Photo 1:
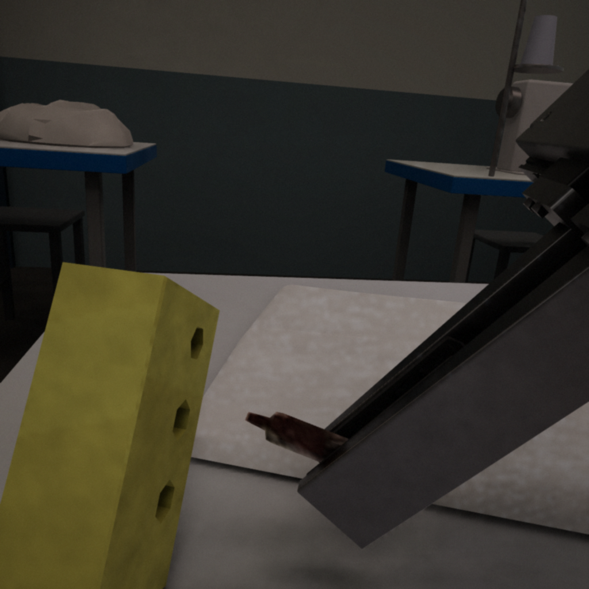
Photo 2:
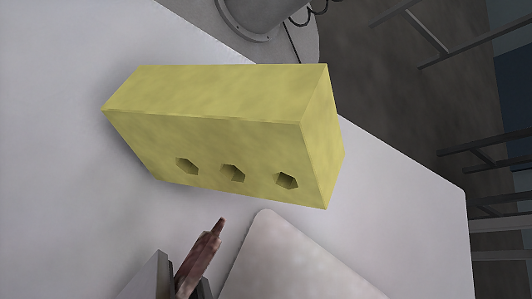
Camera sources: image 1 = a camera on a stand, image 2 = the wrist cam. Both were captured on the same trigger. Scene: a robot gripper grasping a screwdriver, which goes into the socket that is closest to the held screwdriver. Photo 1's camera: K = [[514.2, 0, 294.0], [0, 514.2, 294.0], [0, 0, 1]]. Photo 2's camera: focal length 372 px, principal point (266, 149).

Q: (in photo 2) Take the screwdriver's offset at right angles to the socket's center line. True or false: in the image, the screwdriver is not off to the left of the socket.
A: True
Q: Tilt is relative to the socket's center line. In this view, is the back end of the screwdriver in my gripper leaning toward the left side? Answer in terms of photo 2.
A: Yes
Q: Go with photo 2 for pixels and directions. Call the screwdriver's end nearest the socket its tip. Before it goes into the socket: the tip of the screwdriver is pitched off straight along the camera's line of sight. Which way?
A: Toward the lens
